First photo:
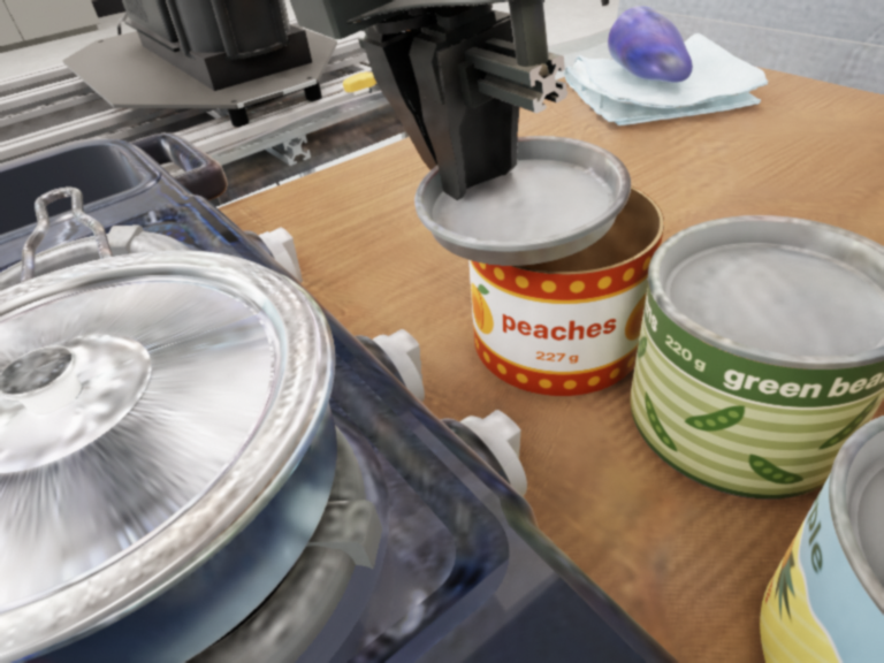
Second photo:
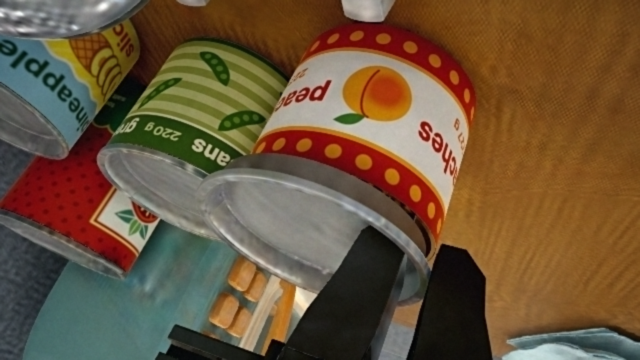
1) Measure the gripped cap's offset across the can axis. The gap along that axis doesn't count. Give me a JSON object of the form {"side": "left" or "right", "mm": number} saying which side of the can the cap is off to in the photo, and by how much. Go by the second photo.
{"side": "left", "mm": 3.4}
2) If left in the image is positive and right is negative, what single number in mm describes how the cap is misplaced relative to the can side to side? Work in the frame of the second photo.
+3.4 mm
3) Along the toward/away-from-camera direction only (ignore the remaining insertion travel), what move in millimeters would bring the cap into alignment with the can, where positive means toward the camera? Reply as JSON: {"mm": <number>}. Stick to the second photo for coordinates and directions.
{"mm": -16.5}
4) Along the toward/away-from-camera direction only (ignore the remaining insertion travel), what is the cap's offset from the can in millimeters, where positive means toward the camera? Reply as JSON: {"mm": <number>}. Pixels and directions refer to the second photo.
{"mm": 16.5}
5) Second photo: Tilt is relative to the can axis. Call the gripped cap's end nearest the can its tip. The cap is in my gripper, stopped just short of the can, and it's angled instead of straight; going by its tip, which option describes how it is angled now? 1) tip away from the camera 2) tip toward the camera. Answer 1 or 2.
1
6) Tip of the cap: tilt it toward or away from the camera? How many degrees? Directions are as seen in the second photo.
Toward, 3°
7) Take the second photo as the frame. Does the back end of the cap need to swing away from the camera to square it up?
Yes
